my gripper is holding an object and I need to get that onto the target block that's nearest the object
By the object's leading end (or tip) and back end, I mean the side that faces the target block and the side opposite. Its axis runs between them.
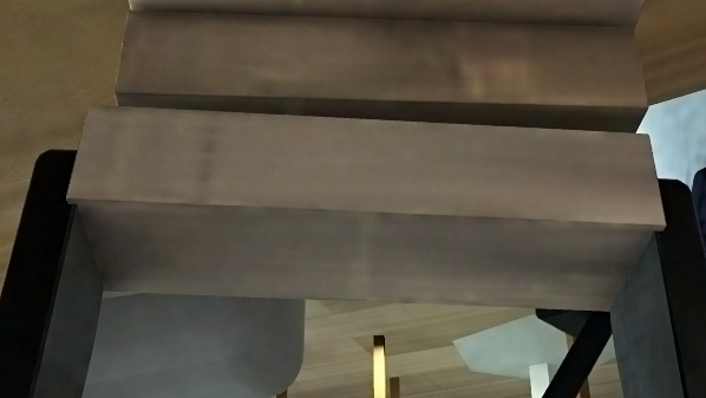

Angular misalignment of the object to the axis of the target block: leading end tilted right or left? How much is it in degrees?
right, 1°

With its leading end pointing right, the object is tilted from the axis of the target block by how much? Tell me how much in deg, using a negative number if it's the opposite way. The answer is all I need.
+1

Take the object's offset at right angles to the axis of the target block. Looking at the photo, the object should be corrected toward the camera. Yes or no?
No

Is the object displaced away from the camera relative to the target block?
No

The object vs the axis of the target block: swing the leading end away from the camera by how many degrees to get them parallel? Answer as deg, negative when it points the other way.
-4

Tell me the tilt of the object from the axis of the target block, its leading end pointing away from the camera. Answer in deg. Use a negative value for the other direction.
+4
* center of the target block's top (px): (381, 145)
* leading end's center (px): (368, 169)
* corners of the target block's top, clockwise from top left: (111, 91), (652, 106), (609, 191), (134, 181)
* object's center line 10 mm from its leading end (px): (366, 230)
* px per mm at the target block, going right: 6.7
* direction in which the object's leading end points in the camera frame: [0.00, -0.77, 0.64]
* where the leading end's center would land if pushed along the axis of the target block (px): (368, 131)
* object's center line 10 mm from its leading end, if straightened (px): (368, 233)
